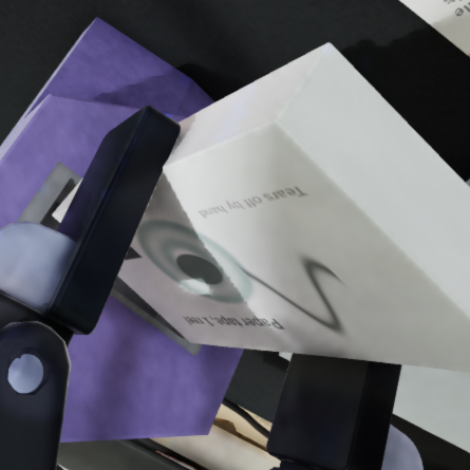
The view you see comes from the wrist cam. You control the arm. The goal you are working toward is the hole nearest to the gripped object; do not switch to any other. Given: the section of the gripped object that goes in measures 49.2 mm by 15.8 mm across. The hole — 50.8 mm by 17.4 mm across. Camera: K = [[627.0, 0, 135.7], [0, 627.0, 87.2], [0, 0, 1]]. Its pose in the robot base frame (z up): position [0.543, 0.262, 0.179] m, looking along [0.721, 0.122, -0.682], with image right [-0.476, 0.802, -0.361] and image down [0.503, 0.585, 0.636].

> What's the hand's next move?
Turn the gripped object 6° counterclockwise, as seen from its tail end. Then slide it straight in.
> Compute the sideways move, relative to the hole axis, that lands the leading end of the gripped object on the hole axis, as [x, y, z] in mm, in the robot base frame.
[0.0, 0.3, 0.0]
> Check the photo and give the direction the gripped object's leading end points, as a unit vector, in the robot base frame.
[0.97, -0.05, -0.26]
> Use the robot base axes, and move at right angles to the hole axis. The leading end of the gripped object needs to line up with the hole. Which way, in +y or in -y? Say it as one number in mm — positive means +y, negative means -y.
0
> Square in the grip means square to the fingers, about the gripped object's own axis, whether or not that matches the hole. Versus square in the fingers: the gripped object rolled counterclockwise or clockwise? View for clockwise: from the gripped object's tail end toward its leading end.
clockwise
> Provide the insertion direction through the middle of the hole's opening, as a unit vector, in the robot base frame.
[0.97, -0.06, -0.24]
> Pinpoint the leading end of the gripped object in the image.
(139,255)
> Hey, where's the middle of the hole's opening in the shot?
(127,258)
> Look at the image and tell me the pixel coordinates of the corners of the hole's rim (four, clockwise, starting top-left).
(70,176), (211,283), (184,340), (34,231)
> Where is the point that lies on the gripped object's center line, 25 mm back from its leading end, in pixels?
(185,248)
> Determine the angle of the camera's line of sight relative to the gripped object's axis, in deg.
25
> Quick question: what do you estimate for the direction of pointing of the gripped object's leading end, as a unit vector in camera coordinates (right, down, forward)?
[-0.41, 0.30, 0.86]
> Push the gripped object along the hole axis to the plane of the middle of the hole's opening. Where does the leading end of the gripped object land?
(126,258)
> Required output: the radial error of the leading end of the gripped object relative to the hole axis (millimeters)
0
